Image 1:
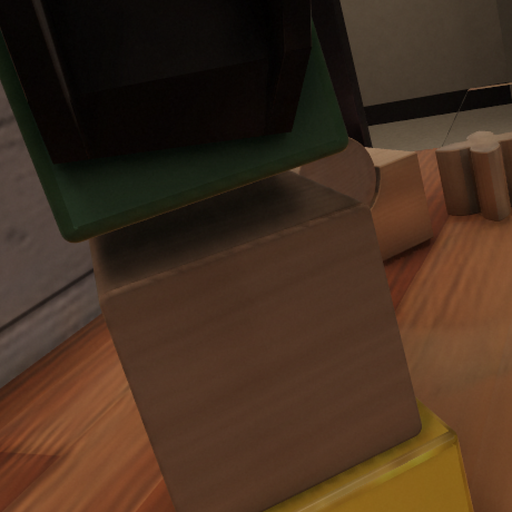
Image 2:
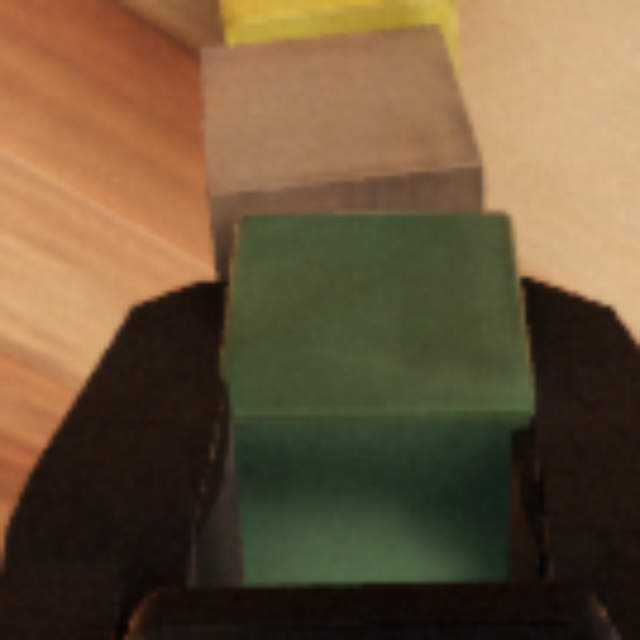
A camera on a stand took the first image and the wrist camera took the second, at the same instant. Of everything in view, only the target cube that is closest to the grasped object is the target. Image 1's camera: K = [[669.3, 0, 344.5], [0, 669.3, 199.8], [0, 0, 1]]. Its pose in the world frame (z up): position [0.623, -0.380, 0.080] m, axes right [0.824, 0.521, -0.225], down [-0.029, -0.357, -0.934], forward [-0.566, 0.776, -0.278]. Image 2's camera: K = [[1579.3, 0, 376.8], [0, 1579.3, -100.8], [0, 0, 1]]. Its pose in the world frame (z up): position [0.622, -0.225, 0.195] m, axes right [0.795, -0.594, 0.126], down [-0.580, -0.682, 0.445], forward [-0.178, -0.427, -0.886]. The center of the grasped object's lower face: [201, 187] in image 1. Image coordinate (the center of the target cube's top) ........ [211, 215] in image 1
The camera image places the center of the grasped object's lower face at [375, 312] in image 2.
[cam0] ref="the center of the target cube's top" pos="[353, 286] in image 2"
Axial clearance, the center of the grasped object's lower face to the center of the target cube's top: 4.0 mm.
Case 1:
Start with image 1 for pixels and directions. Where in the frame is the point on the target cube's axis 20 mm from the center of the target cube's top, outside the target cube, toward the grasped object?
[161, 49]
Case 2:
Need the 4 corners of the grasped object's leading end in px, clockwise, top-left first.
[80, 218], [287, 149], [356, 148], [64, 249]
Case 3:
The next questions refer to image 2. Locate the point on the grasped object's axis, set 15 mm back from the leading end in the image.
[376, 418]
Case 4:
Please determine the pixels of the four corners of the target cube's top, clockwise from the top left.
[205, 195], [486, 164], [488, 369], [228, 401]
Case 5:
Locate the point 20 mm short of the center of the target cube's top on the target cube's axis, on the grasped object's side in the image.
[376, 420]
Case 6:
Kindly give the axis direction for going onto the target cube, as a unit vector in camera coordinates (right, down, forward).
[-0.13, -0.45, 0.89]
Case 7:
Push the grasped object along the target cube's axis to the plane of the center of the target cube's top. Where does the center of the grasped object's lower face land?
[371, 287]
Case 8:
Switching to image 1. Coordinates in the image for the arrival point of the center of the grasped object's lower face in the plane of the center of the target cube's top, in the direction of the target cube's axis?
[211, 220]
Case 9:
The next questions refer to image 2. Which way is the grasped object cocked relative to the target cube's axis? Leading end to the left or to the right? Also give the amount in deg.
Right, 7.2 degrees
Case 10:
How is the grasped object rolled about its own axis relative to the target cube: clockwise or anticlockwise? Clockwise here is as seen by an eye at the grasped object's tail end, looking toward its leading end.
Clockwise
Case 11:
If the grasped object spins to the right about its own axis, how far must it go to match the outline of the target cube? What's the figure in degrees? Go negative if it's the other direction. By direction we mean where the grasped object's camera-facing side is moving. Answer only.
-1.8
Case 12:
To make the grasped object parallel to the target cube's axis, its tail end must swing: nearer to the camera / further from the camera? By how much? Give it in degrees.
Nearer, 0.7 degrees
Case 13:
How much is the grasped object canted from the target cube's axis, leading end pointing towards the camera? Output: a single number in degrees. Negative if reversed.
0.7
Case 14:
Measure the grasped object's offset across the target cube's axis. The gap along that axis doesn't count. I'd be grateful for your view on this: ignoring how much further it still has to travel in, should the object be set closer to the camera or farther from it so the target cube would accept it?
closer
